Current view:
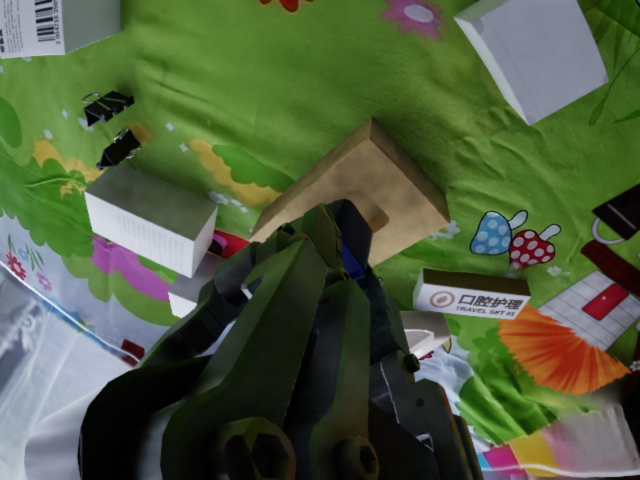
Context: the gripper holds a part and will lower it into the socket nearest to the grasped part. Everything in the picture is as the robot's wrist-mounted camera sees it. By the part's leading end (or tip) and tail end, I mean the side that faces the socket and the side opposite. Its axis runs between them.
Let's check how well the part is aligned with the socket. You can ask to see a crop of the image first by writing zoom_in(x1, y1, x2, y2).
zoom_in(230, 90, 430, 290)
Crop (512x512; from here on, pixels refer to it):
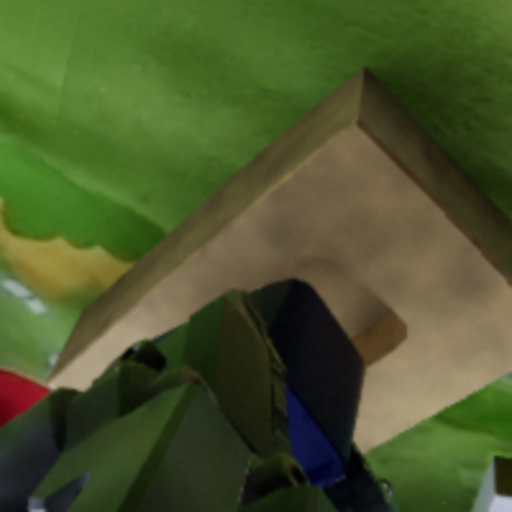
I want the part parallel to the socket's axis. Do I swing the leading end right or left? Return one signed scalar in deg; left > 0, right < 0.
7
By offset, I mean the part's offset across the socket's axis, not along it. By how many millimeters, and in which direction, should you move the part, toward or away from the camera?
8.4 mm away from the camera
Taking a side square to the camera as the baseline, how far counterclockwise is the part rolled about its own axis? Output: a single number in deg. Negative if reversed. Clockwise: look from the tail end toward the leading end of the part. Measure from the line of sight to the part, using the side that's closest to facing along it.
-33
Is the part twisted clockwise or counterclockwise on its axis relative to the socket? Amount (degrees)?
10 degrees clockwise
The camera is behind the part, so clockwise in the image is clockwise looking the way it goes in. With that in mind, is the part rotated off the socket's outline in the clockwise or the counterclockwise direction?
It's rotated off in the clockwise direction.
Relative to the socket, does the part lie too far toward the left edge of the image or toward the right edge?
It lies too far toward the left edge.
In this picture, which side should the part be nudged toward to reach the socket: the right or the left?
It should be nudged toward the right.
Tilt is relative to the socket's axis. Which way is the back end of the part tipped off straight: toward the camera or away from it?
The back end is tipped toward the camera.
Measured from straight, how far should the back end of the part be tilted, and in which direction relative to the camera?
2°, away from the camera
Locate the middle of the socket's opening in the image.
[276, 355]
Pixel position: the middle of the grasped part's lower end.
[231, 366]
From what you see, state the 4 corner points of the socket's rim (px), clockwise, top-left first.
[147, 373], [319, 241], [419, 335], [241, 445]
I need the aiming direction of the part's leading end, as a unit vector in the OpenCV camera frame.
[0.29, -0.62, 0.73]
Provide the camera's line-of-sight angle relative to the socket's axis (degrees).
42
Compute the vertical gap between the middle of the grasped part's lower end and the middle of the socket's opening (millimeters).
14.9
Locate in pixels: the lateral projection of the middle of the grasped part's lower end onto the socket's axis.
[264, 408]
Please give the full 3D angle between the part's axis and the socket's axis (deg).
7
